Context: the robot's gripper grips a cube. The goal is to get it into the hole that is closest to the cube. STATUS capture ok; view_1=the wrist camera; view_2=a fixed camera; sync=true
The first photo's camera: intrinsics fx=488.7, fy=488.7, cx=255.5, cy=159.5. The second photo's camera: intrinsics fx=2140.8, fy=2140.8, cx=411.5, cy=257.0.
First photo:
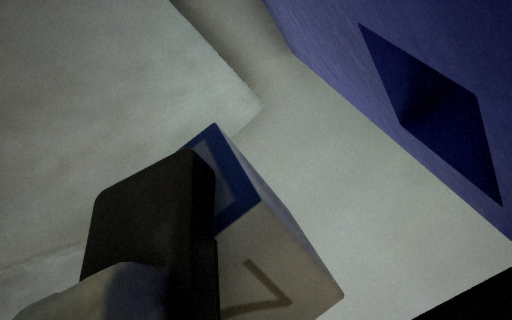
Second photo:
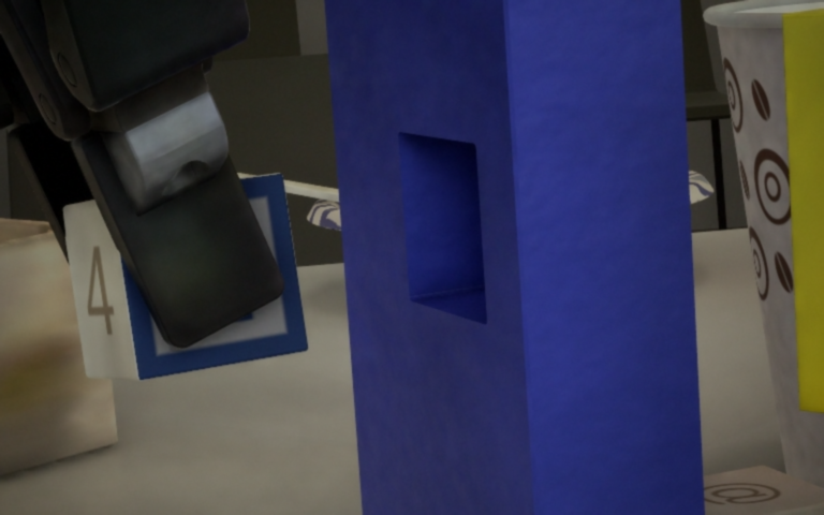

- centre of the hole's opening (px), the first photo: (429, 113)
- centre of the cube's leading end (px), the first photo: (277, 204)
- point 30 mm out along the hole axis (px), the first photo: (302, 209)
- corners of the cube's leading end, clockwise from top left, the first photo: (214, 119), (288, 208), (347, 298), (261, 198)
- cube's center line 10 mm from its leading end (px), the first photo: (236, 236)
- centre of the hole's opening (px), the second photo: (441, 225)
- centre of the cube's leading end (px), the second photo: (264, 264)
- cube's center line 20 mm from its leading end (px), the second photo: (154, 281)
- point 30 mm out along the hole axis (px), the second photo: (284, 247)
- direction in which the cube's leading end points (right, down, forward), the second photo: [0.89, -0.14, 0.42]
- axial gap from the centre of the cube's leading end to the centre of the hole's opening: 33.1 mm
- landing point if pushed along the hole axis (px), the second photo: (437, 240)
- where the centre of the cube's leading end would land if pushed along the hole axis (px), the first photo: (416, 99)

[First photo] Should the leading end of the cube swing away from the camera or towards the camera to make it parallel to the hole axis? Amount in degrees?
1° away

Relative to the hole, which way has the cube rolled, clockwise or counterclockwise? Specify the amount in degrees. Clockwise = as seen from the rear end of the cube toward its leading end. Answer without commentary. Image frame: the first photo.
9° counterclockwise

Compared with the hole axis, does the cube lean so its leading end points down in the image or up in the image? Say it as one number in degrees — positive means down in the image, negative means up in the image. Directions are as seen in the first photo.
0

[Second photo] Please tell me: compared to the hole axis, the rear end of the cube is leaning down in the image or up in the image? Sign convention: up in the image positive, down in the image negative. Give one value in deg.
-1

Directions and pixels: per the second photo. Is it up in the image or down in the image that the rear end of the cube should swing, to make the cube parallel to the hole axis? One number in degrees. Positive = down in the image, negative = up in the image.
-1
